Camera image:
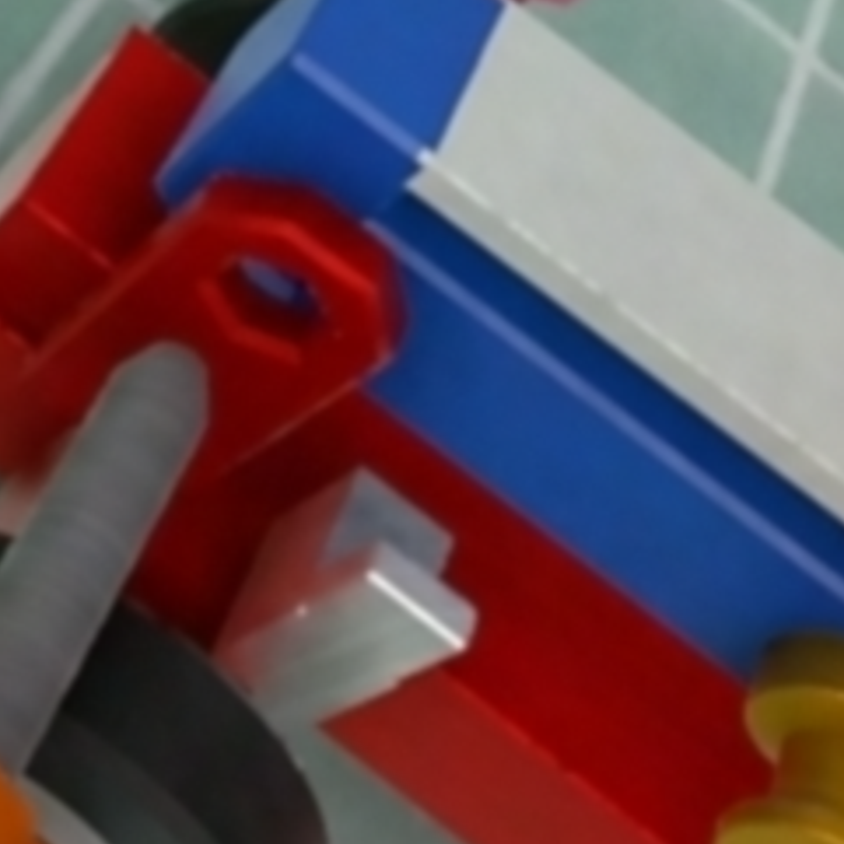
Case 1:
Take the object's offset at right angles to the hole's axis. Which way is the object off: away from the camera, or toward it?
away

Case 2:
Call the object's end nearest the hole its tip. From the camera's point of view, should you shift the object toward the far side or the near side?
The near side

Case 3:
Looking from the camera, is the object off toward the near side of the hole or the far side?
Far side

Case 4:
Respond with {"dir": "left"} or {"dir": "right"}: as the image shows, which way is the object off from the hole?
{"dir": "left"}

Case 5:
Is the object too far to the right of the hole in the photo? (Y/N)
N
